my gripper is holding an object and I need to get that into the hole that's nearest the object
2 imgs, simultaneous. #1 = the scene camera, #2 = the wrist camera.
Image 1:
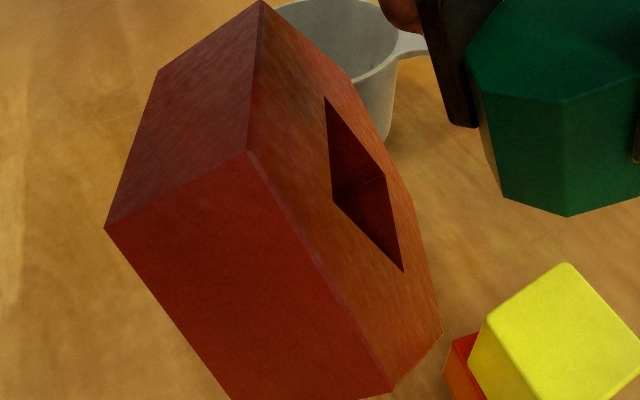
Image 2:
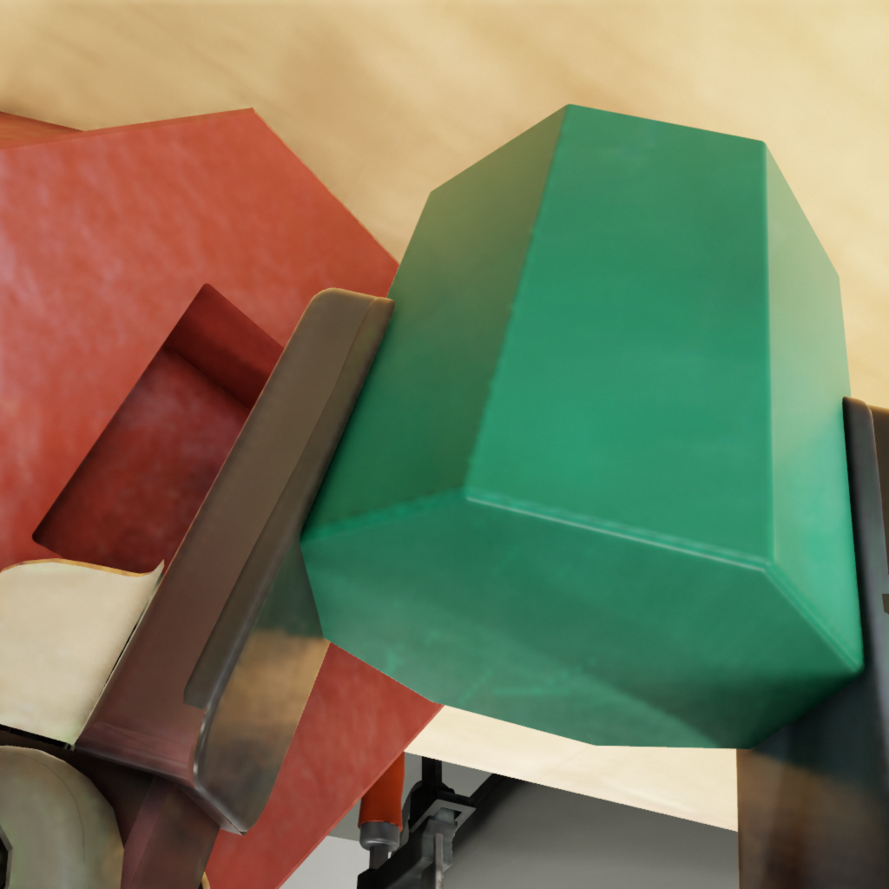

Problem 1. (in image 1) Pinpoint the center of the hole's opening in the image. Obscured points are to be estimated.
(364, 184)

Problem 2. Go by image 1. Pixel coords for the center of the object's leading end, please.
(483, 129)

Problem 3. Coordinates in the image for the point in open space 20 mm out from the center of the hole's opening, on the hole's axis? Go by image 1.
(432, 155)

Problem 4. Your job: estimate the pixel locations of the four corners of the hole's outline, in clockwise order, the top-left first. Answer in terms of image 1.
(323, 95), (385, 174), (404, 274), (332, 201)

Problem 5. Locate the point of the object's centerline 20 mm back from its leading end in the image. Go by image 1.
(572, 97)

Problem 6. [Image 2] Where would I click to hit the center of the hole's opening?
(250, 483)

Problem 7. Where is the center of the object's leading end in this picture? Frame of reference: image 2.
(426, 488)

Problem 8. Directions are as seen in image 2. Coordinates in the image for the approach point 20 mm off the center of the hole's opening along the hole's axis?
(341, 467)

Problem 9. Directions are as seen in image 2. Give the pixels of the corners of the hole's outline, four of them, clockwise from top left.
(205, 281), (398, 446), (294, 682), (29, 538)

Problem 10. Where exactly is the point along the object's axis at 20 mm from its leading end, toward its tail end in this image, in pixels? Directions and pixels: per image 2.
(598, 440)

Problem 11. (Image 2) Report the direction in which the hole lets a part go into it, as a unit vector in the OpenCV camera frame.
[-0.71, 0.13, 0.70]

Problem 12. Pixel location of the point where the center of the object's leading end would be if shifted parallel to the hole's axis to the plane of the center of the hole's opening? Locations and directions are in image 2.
(251, 509)

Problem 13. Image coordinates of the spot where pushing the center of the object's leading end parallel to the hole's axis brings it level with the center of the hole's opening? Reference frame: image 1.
(360, 184)

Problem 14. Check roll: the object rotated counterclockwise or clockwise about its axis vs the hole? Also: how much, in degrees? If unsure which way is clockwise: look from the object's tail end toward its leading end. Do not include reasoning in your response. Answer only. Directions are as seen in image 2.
0°

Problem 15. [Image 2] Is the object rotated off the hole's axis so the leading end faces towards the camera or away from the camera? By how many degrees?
4° towards

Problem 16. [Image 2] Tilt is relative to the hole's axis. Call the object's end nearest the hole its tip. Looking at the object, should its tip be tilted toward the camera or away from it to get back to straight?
away

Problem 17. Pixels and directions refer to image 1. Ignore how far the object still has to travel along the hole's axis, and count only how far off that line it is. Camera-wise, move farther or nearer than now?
Farther
